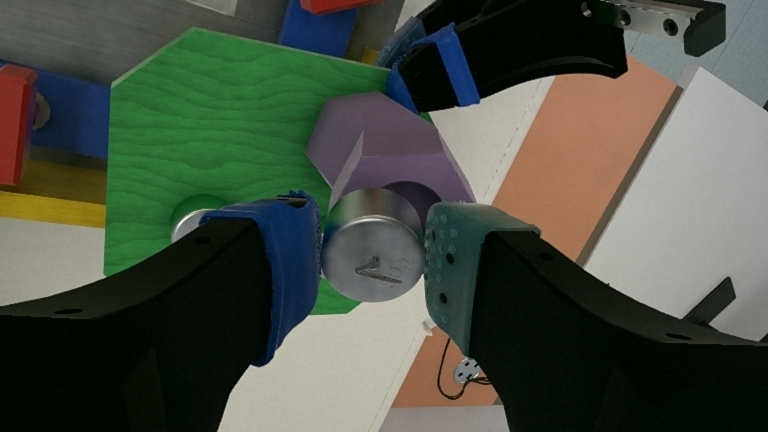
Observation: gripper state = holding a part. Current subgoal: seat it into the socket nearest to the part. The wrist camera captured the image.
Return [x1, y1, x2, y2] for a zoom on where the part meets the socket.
[270, 80, 510, 320]
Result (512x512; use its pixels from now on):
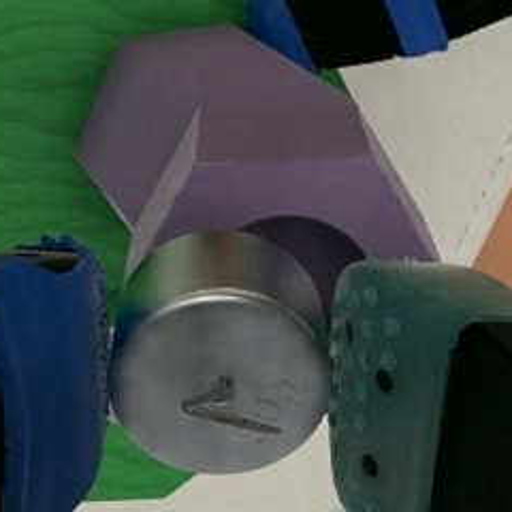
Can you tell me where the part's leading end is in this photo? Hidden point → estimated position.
(220, 319)
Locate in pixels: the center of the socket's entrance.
(286, 297)
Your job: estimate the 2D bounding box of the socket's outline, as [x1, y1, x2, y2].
[197, 215, 375, 373]
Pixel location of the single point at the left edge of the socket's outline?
(196, 301)
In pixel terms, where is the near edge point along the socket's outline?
(284, 215)
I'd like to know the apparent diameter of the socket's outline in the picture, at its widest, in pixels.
179
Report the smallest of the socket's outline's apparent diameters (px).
157
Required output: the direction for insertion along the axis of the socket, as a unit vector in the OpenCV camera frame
[-0.01, -0.46, 0.89]
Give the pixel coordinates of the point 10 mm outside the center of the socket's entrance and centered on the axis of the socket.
(289, 332)
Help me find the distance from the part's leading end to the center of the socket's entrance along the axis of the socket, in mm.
21.1
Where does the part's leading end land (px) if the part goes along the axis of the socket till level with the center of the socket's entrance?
(221, 244)
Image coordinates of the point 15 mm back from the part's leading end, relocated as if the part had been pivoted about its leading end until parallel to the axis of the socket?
(218, 387)
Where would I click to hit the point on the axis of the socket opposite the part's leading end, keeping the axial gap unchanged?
(293, 377)
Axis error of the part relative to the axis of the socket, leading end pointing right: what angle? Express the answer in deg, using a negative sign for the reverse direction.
0
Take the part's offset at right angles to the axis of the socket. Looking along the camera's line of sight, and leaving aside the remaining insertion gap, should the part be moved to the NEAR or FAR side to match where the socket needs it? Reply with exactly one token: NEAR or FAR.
FAR
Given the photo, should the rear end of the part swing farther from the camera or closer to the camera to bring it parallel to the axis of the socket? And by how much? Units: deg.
1 degree closer
